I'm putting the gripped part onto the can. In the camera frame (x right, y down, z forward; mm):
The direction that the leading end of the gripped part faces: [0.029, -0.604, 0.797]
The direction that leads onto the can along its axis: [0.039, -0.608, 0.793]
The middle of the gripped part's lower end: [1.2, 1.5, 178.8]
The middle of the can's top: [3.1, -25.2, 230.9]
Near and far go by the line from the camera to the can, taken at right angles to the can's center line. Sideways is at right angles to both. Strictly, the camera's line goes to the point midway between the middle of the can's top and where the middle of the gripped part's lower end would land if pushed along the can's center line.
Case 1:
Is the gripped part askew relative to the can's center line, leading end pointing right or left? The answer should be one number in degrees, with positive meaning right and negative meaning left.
-1

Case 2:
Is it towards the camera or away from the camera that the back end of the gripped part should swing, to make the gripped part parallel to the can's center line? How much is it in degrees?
0°

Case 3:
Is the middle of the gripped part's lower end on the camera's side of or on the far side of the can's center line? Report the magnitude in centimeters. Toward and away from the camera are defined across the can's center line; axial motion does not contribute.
Camera's side, 1.0 cm
